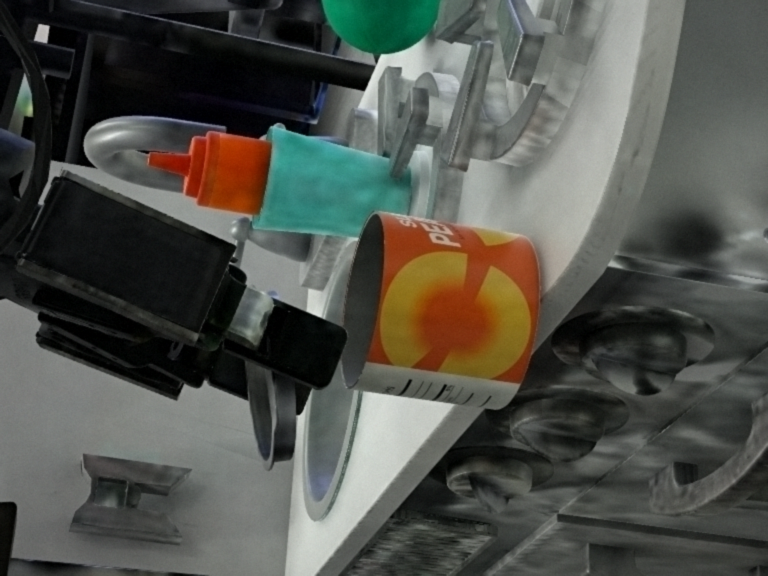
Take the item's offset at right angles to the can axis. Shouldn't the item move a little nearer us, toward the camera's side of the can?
Yes

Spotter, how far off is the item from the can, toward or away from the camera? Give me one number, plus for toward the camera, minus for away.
-6 mm

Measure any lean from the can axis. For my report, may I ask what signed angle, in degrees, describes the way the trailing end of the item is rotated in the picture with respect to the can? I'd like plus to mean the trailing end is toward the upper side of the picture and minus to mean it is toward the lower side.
-13.8°

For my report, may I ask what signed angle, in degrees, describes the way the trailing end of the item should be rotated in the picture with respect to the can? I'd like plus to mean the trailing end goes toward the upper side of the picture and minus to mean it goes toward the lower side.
+13.8°

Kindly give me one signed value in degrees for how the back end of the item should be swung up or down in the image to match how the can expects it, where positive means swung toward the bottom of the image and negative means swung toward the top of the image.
-13.8°

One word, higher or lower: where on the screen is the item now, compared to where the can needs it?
lower
